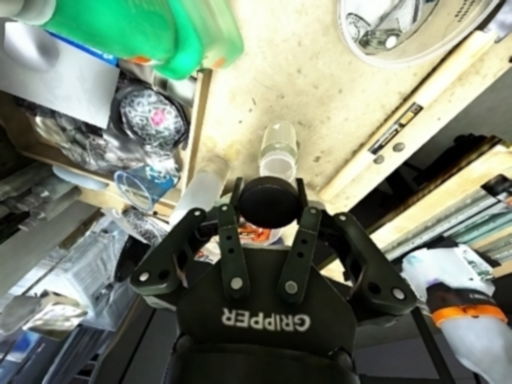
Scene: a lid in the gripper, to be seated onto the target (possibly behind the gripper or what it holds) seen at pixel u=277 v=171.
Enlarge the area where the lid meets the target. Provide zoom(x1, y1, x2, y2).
zoom(190, 100, 320, 230)
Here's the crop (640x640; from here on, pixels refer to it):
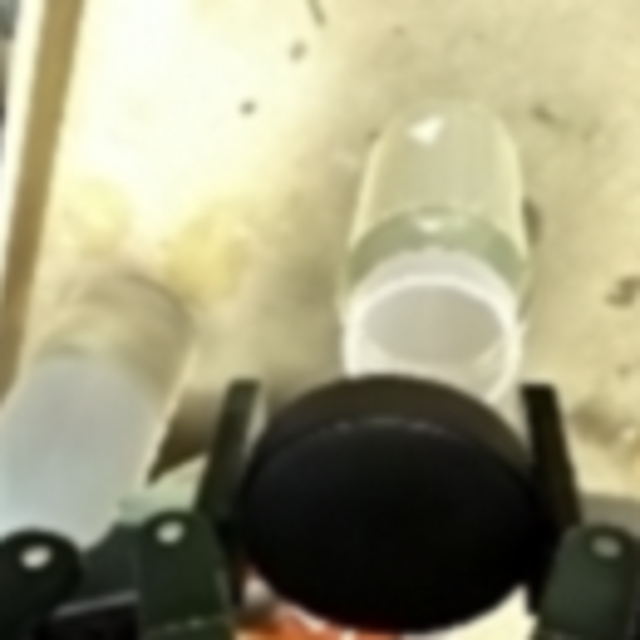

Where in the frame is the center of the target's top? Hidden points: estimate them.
(430, 352)

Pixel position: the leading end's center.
(389, 493)

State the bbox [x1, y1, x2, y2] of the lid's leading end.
[247, 372, 537, 592]

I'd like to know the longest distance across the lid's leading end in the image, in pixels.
291 px

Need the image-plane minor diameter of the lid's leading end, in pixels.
217 px

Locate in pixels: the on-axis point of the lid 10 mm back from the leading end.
(386, 533)

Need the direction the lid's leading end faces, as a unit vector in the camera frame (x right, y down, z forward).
[0.11, -0.63, 0.77]

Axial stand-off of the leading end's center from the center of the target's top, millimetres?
60.4 mm

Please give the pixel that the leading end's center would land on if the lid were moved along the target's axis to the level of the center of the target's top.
(408, 311)

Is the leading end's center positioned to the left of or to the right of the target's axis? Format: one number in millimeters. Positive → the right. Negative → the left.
-5.6

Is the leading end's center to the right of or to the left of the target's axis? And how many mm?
left, 5.6 mm

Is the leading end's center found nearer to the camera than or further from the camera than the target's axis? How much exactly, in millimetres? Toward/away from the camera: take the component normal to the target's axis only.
nearer, 10.5 mm

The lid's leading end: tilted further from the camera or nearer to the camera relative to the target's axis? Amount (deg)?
further, 1 degree
